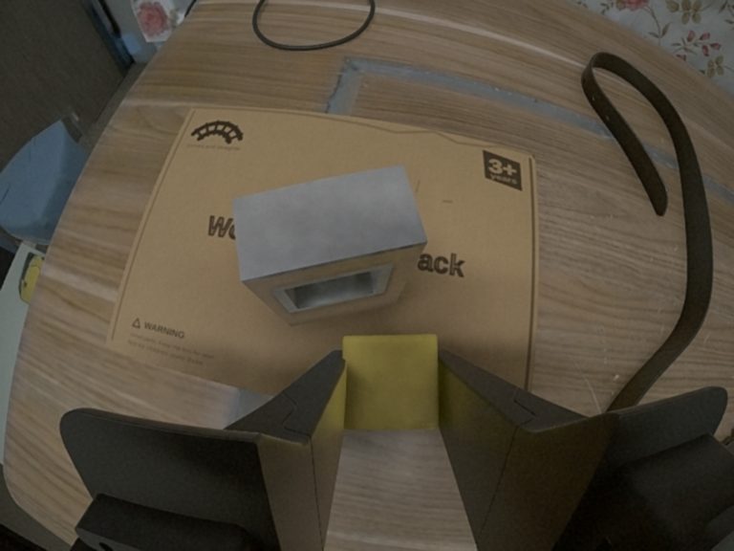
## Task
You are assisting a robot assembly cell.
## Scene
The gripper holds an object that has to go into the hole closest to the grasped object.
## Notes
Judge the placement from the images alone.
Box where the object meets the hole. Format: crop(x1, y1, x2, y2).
crop(260, 150, 610, 500)
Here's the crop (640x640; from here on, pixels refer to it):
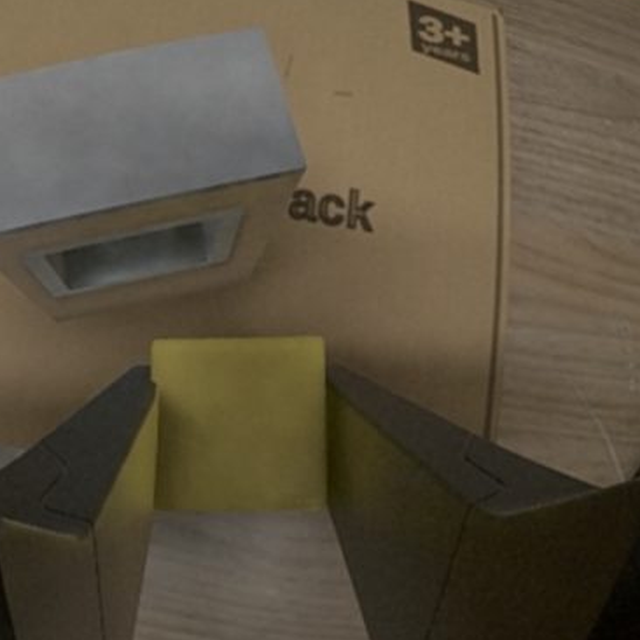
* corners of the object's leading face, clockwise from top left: (150, 338), (324, 334), (312, 352), (173, 355)
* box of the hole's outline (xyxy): [42, 216, 221, 290]
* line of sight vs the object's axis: 83.7 deg
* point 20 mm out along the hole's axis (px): (162, 374)
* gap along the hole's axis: 18 mm
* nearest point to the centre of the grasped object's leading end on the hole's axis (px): (160, 365)
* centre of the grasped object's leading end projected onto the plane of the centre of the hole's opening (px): (213, 241)
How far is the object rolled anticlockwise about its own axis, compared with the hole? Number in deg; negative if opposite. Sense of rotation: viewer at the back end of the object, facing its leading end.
+7.8
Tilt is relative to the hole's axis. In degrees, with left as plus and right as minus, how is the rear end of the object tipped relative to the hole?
+13.1°
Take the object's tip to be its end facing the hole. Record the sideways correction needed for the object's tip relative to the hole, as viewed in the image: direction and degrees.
Left, 13.1°
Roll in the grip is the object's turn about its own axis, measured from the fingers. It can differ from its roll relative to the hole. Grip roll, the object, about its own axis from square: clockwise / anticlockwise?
anticlockwise
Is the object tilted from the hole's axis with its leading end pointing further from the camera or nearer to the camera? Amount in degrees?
0.9 deg further
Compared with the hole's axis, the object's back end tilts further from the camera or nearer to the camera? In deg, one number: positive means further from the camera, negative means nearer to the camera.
-0.9
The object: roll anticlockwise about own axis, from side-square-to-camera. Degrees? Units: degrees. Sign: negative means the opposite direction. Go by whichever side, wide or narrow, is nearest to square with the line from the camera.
+1.9
